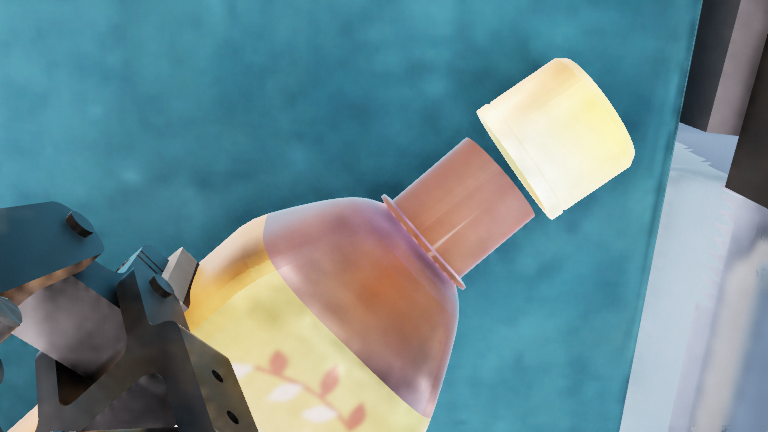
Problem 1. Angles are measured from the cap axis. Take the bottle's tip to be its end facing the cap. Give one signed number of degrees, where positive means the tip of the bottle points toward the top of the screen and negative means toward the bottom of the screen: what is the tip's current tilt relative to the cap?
7
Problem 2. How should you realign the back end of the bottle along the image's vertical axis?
Tilt it up
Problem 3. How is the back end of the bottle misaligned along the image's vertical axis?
Tilted down
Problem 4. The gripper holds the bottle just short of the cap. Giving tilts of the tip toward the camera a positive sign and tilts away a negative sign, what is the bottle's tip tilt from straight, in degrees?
-5°
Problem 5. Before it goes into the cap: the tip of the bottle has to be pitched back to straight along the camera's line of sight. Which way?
Toward the lens
